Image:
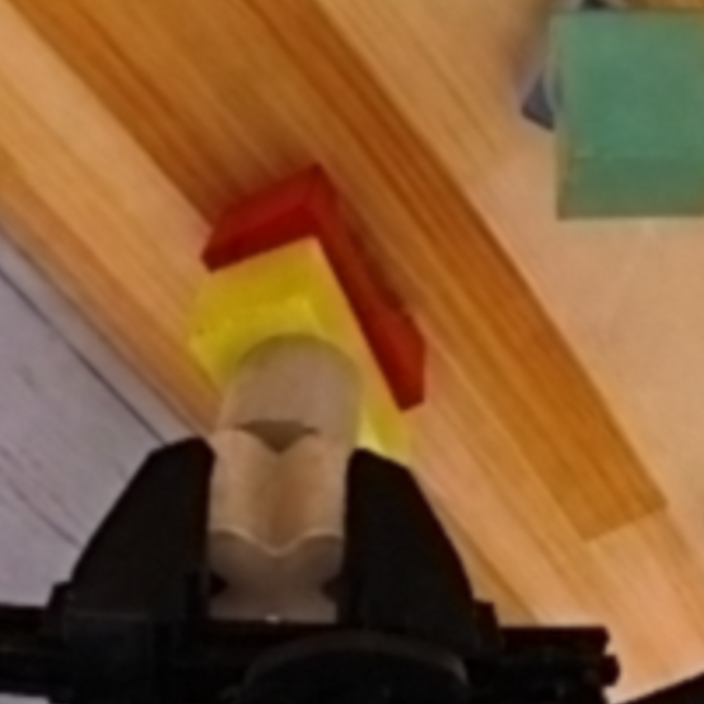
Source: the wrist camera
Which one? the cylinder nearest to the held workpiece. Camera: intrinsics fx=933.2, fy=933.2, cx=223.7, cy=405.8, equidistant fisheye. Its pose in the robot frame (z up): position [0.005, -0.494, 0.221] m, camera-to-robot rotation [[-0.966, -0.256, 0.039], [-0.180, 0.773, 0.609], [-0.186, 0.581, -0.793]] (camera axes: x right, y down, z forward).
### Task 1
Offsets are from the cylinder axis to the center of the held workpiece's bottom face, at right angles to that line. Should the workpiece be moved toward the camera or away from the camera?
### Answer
away from the camera
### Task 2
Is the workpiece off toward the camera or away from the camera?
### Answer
toward the camera
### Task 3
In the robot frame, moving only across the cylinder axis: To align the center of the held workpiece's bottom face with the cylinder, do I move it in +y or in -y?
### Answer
+y
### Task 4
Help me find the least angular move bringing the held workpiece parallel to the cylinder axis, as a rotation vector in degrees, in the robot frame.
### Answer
[-1, 7, 0]
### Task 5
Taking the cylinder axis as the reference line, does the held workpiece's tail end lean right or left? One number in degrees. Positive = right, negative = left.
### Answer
7
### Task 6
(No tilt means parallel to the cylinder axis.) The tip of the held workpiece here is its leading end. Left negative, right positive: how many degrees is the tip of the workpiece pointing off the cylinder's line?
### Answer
-7°
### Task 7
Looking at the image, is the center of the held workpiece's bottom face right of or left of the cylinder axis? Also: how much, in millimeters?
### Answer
Right, 0.1 mm
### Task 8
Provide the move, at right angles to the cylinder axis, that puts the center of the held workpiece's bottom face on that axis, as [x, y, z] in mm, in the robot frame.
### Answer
[0.0, 1.7, 0.0]
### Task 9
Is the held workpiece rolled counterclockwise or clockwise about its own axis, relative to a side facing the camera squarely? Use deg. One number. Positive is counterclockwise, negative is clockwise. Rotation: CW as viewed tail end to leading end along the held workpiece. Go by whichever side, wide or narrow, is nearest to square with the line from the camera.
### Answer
0
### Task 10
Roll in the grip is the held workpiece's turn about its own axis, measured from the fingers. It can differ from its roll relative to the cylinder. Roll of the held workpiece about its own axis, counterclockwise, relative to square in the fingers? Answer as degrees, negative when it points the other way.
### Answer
1
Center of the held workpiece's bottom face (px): (277, 486)
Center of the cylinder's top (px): (278, 478)
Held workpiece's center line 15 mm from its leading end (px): (275, 544)
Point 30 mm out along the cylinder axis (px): (252, 595)
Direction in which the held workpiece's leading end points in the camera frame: [0.07, -0.60, 0.80]
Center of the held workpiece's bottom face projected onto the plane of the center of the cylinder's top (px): (280, 472)
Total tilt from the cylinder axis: 7°
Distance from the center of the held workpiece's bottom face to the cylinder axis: 1.7 mm
